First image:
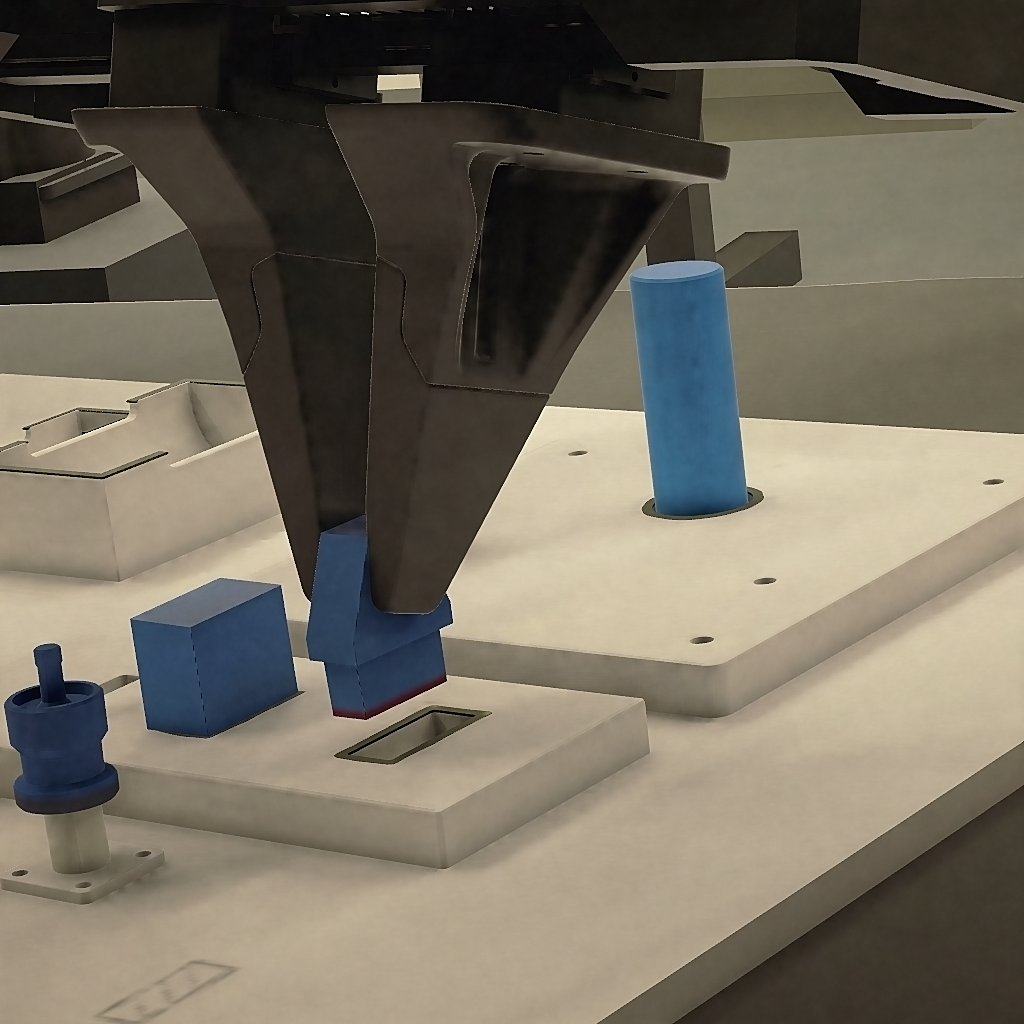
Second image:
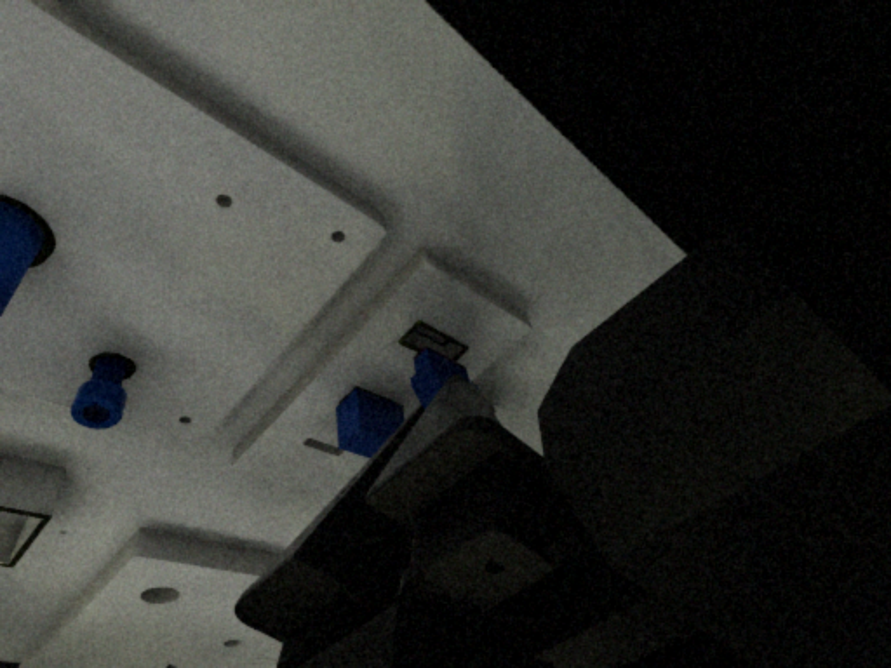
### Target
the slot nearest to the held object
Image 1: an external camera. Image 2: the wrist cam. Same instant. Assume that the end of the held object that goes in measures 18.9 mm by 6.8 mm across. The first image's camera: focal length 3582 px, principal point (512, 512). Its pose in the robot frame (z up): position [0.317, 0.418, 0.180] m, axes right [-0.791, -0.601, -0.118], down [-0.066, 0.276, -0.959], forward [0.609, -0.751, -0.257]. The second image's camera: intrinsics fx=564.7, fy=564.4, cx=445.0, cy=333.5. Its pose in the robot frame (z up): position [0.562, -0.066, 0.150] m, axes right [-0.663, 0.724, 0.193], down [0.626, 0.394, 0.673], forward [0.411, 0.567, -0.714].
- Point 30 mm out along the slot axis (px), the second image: (452, 413)
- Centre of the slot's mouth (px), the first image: (411, 734)
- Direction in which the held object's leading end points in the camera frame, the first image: [0.13, 0.96, 0.24]

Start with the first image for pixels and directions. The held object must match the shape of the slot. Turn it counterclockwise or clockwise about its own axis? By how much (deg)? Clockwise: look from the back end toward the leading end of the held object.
Counterclockwise, 1 deg
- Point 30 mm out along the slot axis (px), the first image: (385, 538)
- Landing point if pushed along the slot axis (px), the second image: (436, 350)
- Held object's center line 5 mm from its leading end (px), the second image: (442, 373)
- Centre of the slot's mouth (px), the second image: (434, 345)
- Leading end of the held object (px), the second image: (439, 362)
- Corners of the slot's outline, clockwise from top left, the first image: (344, 754), (432, 709), (477, 714), (390, 760)
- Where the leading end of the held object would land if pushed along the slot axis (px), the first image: (395, 738)

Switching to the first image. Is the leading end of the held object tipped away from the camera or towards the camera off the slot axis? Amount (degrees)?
Towards, 1 deg
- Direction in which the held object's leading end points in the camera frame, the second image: [-0.18, -0.68, 0.71]
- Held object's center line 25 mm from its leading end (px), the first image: (366, 534)
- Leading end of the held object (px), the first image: (390, 699)
